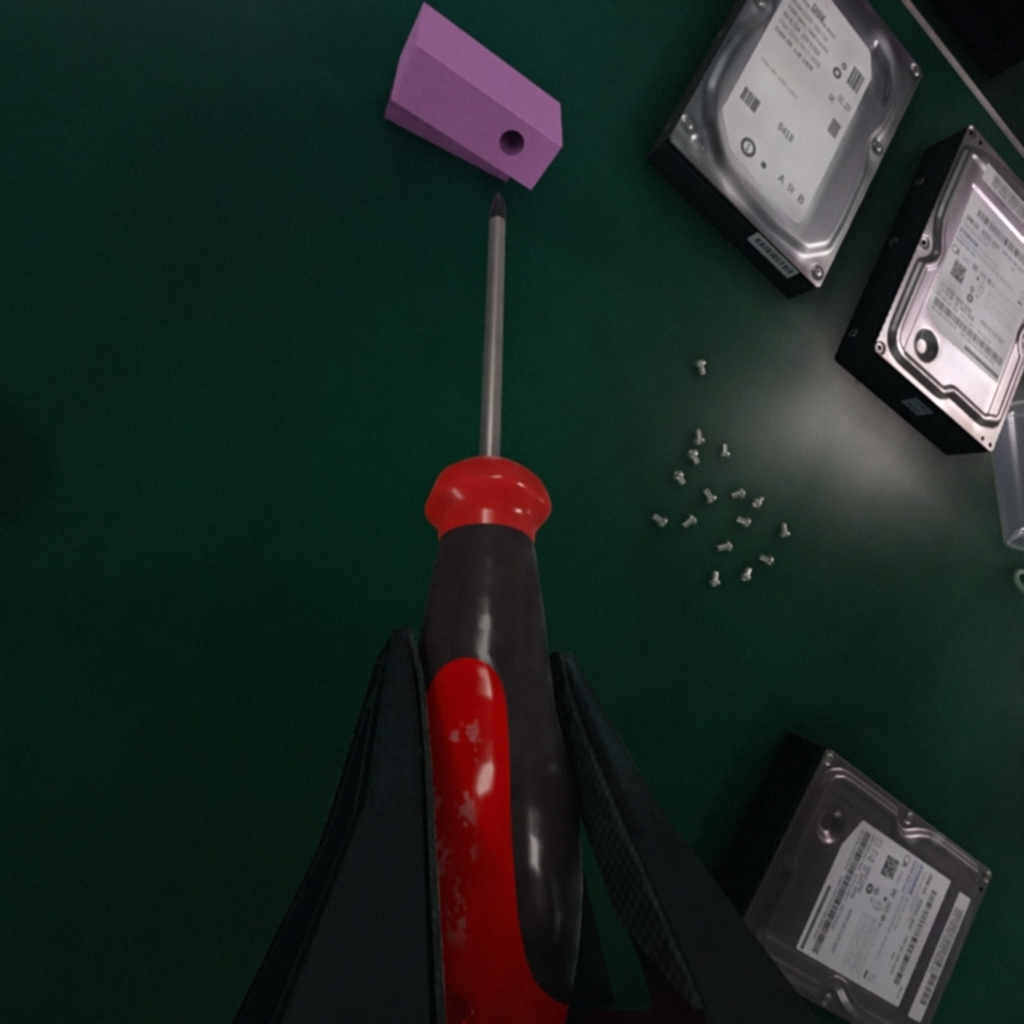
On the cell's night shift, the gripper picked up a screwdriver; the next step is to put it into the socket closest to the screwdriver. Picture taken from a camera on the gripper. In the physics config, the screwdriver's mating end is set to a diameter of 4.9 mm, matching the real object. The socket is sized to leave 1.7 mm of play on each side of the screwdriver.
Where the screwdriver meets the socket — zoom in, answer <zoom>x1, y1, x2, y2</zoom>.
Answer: <zoom>410, 80, 590, 260</zoom>
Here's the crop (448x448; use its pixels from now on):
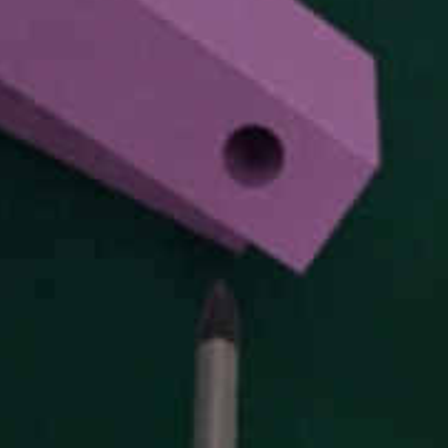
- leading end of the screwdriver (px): (219, 284)
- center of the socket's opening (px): (253, 156)
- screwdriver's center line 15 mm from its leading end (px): (216, 361)
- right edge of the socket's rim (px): (284, 158)
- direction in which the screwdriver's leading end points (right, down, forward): [0.02, -0.87, 0.50]
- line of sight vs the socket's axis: 28°
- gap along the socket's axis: 2.9 cm
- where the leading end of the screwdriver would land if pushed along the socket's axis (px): (225, 156)
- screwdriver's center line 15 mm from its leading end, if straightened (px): (216, 360)
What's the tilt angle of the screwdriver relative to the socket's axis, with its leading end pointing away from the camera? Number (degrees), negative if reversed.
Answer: -1
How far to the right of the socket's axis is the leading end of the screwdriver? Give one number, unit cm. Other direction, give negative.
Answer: -0.4
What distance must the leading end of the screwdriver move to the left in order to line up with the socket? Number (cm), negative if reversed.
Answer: -0.4
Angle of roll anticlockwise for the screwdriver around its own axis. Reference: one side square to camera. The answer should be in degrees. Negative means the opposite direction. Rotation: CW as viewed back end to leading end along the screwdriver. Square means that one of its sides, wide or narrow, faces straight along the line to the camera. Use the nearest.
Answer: -30
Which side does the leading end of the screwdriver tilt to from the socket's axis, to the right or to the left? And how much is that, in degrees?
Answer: 0°
